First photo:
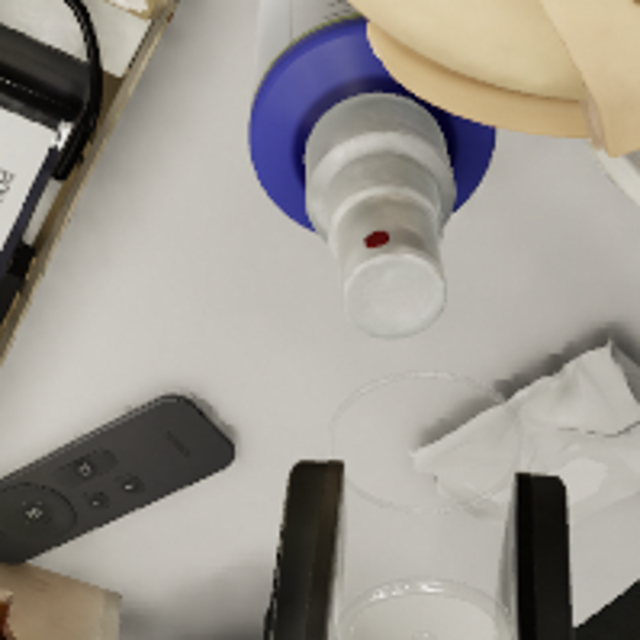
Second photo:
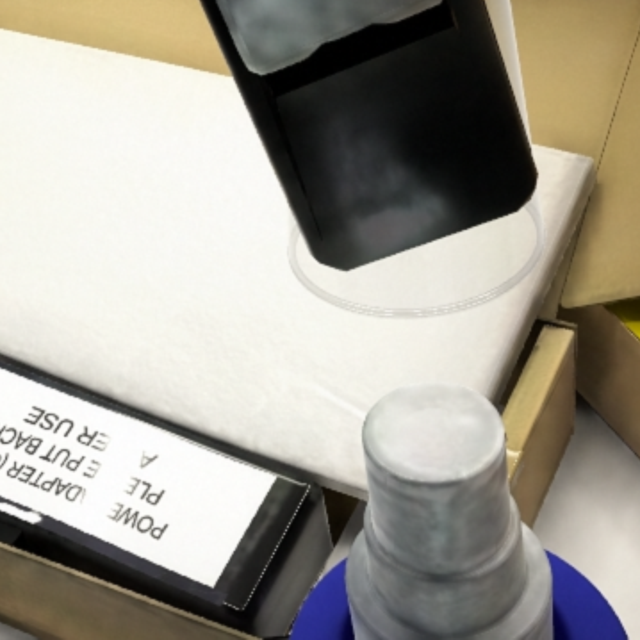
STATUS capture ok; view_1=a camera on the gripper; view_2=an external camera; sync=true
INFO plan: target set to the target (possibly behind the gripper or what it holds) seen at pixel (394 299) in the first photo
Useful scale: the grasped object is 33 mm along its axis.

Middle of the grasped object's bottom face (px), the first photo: (425, 444)
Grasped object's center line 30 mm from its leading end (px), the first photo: (424, 619)
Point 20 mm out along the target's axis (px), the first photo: (405, 381)
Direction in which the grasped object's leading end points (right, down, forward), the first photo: [-0.01, -0.64, 0.77]
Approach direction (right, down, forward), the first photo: [-0.12, -0.65, 0.75]
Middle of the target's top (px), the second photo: (431, 429)
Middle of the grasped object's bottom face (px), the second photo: (413, 242)
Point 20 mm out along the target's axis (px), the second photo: (421, 315)
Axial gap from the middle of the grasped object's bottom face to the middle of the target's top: 32.9 mm
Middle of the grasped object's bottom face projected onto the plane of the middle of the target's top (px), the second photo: (431, 439)
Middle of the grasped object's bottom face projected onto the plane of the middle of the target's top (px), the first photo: (404, 300)

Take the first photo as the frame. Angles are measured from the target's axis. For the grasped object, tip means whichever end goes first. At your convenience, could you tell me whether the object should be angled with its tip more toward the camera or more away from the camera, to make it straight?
Toward

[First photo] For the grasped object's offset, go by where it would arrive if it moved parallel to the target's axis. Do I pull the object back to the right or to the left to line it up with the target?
left

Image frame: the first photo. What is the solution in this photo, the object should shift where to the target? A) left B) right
A

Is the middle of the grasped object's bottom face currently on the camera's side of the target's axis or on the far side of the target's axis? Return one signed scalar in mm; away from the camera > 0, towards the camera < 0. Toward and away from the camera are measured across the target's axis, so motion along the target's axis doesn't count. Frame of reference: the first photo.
0.5

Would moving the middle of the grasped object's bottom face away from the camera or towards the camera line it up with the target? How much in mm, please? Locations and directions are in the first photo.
Towards, 0.5 mm

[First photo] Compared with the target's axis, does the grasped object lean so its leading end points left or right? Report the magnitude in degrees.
Right, 6°

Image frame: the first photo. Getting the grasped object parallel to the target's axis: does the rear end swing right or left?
Right
